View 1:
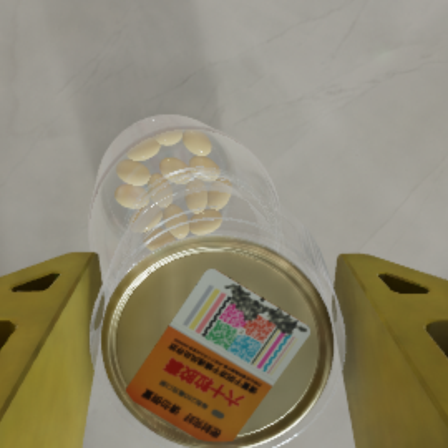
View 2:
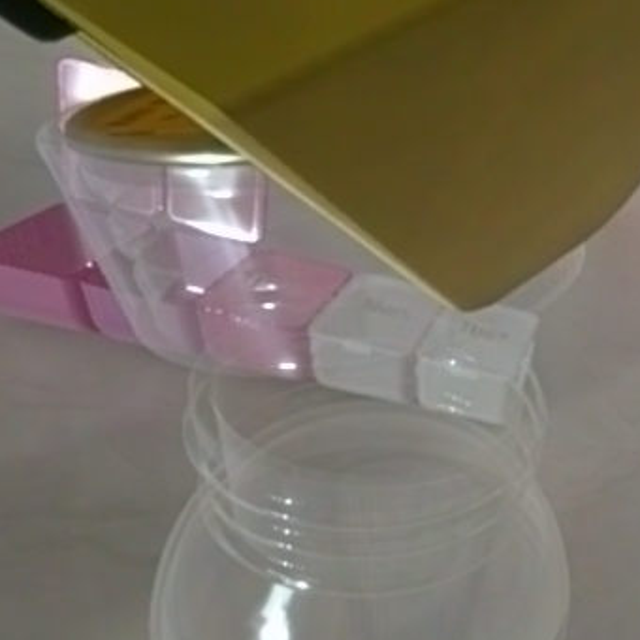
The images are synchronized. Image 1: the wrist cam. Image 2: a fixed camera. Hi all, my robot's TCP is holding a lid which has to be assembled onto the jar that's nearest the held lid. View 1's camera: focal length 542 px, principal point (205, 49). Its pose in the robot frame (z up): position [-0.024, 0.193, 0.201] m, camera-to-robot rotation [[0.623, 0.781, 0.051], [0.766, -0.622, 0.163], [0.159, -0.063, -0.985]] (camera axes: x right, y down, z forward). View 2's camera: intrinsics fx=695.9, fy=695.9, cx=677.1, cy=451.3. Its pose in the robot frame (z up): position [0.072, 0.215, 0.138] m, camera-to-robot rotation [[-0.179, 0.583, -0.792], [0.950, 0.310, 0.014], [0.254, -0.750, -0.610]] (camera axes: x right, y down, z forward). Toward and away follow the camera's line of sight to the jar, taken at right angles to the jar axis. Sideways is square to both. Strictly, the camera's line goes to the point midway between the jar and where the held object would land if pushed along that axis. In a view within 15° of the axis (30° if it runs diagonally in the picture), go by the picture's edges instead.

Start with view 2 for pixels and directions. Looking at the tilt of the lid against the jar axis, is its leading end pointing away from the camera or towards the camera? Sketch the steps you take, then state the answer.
If it were straight, the lid would be seen about 62° from end-on
It's seen about 69° from end-on
Its tail end leans 69 - 62 = 7° away from the camera, so its leading end points towards the camera
So: towards

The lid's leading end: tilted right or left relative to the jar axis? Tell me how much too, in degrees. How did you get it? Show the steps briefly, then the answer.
Leading end at (376, 268)
10 mm back along its center line: (342, 156)
If it were straight, that would be at (375, 161)
The difference has a component of 33.3 px left
At about 13.1 px/mm, that's 33.3 / 13.1 = 2.5 mm
Its tail end leans asin(2.5 / 10) = 14° that way, so its leading end points right
So: right, 14°
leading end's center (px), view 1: (218, 290)
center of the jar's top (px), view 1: (208, 266)
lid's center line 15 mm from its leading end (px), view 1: (216, 348)
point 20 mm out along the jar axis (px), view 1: (228, 307)
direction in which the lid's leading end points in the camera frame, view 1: [0.04, -0.13, 0.99]
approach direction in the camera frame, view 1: [-0.16, 0.06, 0.99]
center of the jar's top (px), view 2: (380, 377)
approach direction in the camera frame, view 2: [-0.25, 0.75, 0.61]
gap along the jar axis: 12.3 mm
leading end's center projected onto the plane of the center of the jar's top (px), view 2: (377, 375)
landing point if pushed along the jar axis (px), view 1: (206, 267)
